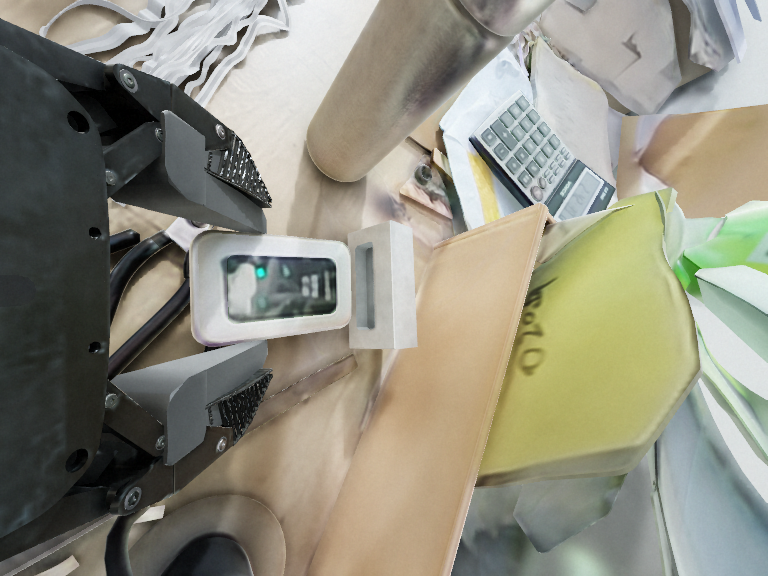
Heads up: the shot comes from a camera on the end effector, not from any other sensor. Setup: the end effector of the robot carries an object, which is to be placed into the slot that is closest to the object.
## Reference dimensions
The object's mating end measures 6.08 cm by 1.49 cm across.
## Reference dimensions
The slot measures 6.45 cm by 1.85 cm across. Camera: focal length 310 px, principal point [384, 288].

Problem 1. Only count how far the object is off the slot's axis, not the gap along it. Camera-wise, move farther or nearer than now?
Nearer

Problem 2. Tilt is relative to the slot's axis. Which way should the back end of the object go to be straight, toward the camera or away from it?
Toward the camera, by 8°.

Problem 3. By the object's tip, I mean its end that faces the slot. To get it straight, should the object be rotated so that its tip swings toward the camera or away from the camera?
Away from the camera

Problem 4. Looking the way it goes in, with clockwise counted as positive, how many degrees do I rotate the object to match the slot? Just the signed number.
-7

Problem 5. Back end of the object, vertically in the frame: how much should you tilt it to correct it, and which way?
7°, up
